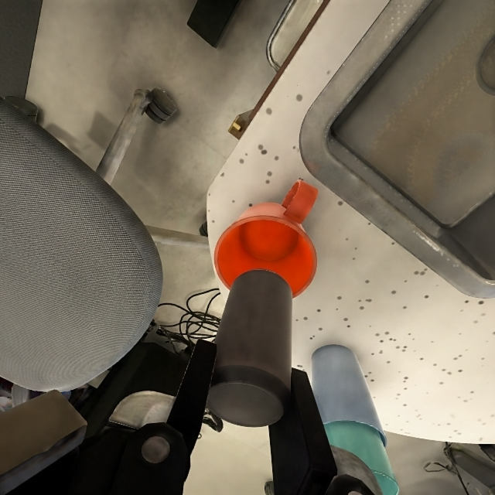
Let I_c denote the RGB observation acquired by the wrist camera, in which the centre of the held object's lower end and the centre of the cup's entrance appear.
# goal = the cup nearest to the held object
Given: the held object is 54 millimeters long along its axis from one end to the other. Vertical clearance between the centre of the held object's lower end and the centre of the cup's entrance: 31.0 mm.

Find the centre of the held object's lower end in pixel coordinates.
(261,289)

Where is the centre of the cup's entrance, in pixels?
(264,264)

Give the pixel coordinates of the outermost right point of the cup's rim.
(312,271)

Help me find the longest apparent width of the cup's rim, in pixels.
95 px

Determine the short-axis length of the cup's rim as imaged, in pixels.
81 px

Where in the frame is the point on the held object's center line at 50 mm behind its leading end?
(245,393)

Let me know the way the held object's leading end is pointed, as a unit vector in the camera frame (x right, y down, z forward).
[0.14, -0.51, 0.85]

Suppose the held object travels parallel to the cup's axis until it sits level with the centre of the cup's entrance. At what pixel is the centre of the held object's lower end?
(266,255)

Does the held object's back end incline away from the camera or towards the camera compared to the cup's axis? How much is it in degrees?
away, 3°

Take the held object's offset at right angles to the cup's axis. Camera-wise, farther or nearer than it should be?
Nearer

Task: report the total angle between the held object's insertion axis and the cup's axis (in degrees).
3°
